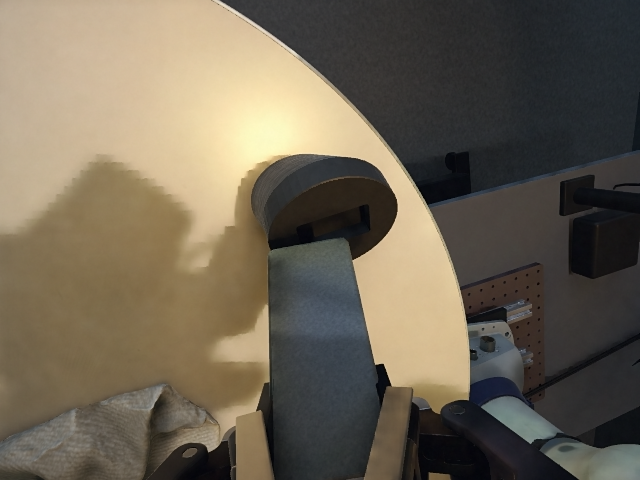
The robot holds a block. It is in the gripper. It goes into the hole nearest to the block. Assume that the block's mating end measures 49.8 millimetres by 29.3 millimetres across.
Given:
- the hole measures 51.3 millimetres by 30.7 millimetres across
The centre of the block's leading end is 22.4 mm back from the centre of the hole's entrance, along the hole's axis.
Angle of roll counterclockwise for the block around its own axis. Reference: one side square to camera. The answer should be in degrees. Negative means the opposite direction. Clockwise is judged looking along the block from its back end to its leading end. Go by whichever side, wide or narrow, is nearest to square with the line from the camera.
4
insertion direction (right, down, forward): [-0.28, -0.75, 0.60]
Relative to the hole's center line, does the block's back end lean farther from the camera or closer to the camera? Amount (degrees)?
closer, 7 deg
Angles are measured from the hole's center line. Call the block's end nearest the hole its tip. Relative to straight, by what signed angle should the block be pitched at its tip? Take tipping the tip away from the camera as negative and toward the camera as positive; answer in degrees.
+7°
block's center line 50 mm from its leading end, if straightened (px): (334,326)
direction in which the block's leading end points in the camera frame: [-0.11, -0.72, 0.69]
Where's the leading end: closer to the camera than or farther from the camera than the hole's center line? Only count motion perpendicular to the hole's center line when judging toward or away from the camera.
closer
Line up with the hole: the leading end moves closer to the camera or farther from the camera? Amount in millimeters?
farther, 11 mm
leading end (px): (310,256)
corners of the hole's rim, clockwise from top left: (295,227), (368,203), (370,231), (303,253)
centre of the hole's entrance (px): (335,229)
